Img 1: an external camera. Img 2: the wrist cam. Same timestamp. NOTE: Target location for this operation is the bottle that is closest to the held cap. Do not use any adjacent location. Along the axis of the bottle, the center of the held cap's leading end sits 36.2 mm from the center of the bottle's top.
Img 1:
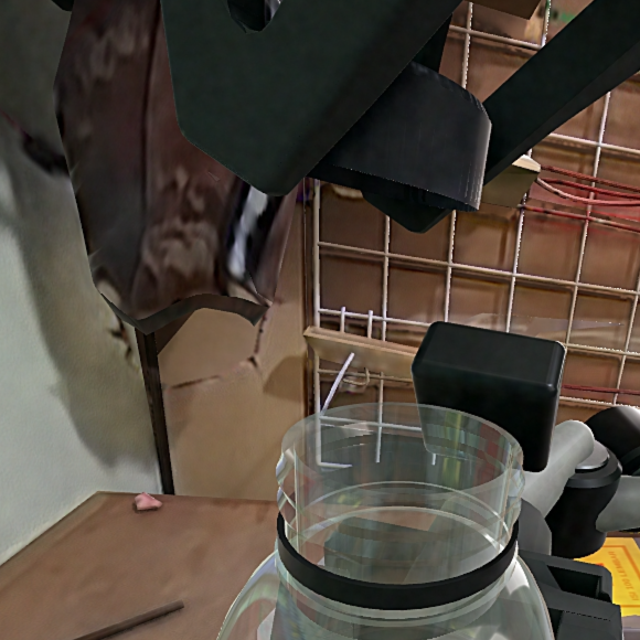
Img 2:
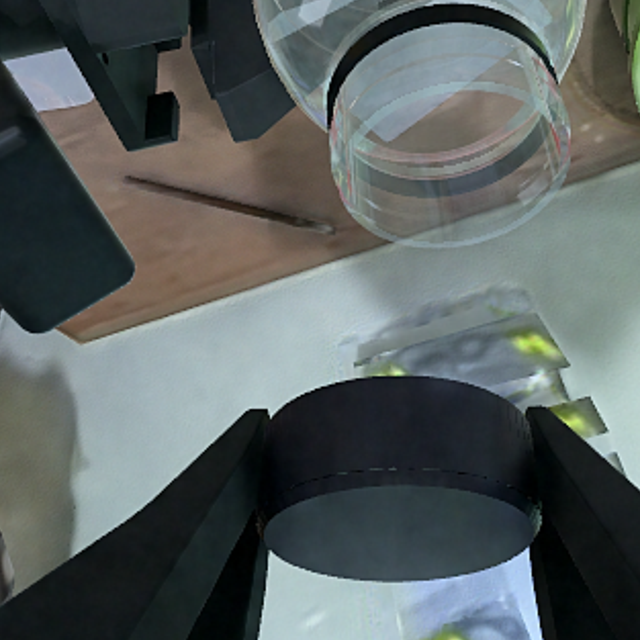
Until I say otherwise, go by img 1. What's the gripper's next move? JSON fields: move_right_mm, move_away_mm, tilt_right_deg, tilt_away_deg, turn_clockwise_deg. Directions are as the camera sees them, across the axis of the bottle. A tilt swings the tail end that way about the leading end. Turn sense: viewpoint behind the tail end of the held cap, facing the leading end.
{"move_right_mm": 9.4, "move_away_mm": -19.1, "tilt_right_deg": -4, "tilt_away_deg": -2, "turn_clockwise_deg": 0}
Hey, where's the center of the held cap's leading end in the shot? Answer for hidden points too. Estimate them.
[358, 182]
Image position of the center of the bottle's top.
[409, 441]
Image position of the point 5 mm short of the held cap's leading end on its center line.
[361, 147]
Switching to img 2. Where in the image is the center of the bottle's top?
[453, 175]
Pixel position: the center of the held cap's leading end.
[397, 444]
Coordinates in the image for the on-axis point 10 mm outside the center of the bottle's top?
[462, 223]
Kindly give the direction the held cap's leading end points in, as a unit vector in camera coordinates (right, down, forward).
[-0.01, -0.78, 0.63]
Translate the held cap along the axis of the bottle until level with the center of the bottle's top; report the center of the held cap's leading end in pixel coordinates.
[378, 250]
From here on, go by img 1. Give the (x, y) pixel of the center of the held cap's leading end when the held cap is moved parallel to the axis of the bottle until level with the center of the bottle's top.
[353, 397]
